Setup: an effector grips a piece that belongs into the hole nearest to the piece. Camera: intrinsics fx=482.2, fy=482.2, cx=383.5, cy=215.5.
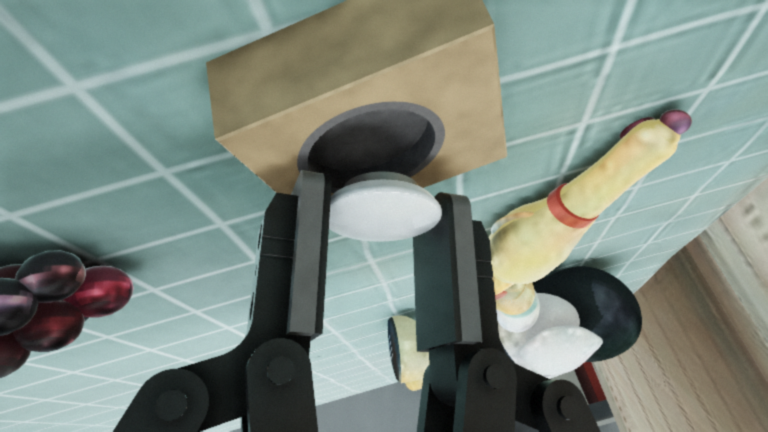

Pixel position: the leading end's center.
(380, 190)
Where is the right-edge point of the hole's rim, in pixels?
(435, 135)
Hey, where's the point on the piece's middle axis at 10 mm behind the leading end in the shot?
(381, 227)
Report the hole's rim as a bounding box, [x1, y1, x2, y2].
[308, 109, 435, 188]
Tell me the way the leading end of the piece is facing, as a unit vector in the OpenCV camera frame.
[-0.02, -0.91, 0.42]
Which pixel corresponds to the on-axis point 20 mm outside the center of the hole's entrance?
(393, 223)
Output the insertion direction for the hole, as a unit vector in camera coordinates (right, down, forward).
[-0.25, -0.86, 0.44]
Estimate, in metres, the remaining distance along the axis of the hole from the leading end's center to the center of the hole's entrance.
0.0075 m
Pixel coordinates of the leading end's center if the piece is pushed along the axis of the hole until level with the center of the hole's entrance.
(373, 166)
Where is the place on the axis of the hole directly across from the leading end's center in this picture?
(379, 178)
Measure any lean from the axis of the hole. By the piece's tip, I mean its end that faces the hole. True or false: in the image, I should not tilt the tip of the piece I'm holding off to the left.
False
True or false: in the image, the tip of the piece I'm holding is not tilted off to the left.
True
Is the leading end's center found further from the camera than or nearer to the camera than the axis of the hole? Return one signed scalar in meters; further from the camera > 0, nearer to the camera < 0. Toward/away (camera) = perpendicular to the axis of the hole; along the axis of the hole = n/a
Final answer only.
+0.0058
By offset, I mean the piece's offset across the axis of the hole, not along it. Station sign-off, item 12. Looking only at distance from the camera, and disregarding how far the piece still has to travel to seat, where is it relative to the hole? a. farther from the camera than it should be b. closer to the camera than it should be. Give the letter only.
a
